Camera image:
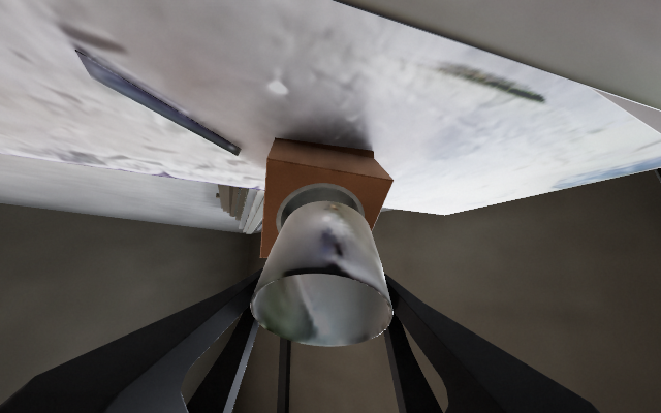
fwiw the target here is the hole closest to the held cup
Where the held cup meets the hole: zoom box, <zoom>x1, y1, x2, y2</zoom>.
<zoom>190, 90, 470, 370</zoom>
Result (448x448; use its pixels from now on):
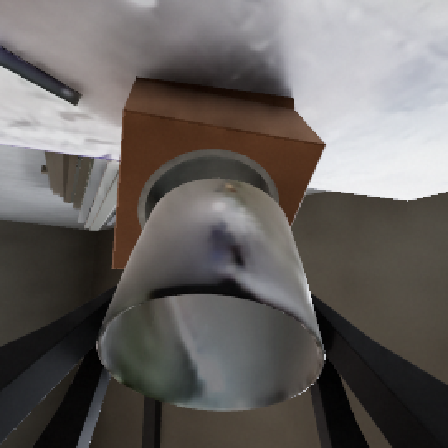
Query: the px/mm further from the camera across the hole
1.5
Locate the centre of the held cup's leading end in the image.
[219, 234]
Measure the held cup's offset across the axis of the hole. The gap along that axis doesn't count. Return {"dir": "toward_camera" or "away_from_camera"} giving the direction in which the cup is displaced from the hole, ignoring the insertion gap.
{"dir": "toward_camera"}
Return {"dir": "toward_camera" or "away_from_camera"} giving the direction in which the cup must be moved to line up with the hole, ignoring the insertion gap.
{"dir": "away_from_camera"}
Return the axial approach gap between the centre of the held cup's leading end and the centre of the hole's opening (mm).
32.6 mm
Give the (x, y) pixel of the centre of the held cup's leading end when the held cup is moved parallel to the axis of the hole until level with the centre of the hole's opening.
[212, 191]
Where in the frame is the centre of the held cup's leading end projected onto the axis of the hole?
[217, 258]
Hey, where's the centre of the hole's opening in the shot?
[211, 213]
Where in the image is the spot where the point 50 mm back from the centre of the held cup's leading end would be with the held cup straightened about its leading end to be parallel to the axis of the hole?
[239, 349]
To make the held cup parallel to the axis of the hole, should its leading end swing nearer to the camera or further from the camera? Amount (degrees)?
Further, 1°
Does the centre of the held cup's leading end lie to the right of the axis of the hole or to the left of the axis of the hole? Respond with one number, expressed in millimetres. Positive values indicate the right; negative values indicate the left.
+2.4
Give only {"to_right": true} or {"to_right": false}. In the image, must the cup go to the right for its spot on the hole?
{"to_right": false}
